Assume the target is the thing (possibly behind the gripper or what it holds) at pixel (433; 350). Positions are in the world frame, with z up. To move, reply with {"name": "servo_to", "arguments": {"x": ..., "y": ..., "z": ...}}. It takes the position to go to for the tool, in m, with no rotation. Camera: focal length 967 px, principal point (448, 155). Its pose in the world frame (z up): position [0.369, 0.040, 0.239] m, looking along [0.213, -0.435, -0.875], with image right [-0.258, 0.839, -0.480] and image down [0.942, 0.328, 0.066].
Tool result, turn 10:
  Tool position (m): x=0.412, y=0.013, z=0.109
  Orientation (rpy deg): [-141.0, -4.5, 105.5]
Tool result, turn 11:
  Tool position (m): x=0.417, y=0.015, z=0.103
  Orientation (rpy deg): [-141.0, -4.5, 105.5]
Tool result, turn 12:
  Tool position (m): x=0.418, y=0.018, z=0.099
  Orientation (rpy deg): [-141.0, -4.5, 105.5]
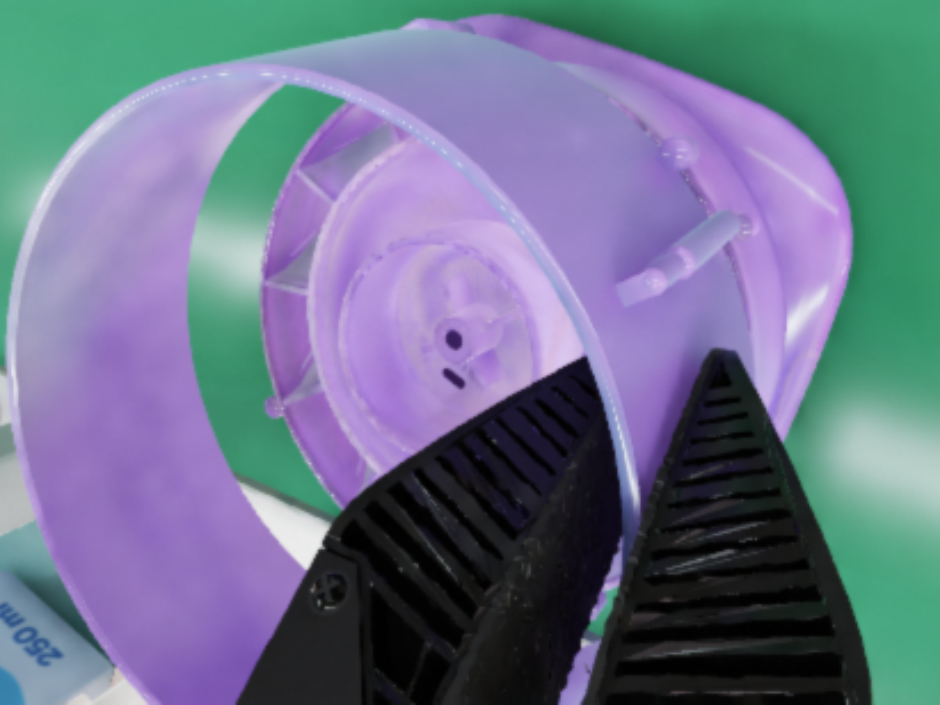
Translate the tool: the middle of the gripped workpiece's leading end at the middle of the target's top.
{"name": "servo_to", "arguments": {"x": 0.424, "y": 0.012, "z": 0.083}}

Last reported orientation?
[-141.0, -4.5, 105.5]

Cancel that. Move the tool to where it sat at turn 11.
{"name": "servo_to", "arguments": {"x": 0.417, "y": 0.015, "z": 0.103}}
